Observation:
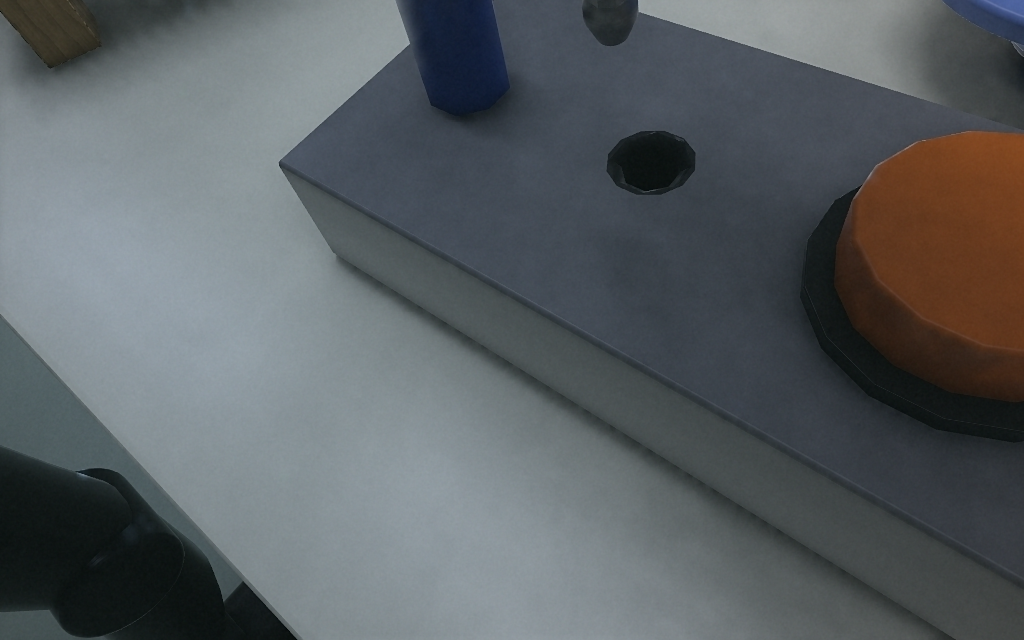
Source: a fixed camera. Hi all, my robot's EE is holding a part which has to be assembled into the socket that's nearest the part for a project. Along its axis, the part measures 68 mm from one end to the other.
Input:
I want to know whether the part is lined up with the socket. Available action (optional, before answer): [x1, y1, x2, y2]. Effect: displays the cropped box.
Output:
[480, 0, 770, 290]
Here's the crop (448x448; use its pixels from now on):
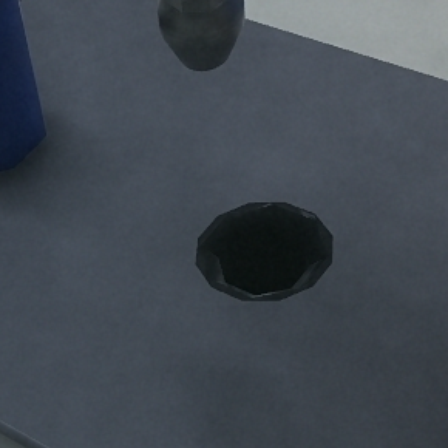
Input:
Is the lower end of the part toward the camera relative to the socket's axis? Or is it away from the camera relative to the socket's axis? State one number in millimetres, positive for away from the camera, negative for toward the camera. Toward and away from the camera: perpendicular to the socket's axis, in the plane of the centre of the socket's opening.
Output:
+4.2
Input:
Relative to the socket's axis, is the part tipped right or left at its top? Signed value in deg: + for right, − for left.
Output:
-2
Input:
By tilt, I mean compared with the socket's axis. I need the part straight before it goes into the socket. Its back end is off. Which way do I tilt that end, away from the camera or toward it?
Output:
Away from the camera.
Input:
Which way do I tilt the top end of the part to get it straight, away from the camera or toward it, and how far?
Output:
Away from the camera, 7 degrees
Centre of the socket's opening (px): (263, 250)
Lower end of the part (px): (205, 53)
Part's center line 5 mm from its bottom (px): (201, 12)
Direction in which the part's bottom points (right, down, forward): [0.20, 0.41, 0.89]
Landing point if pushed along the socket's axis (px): (215, 226)
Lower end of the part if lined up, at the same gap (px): (262, 76)
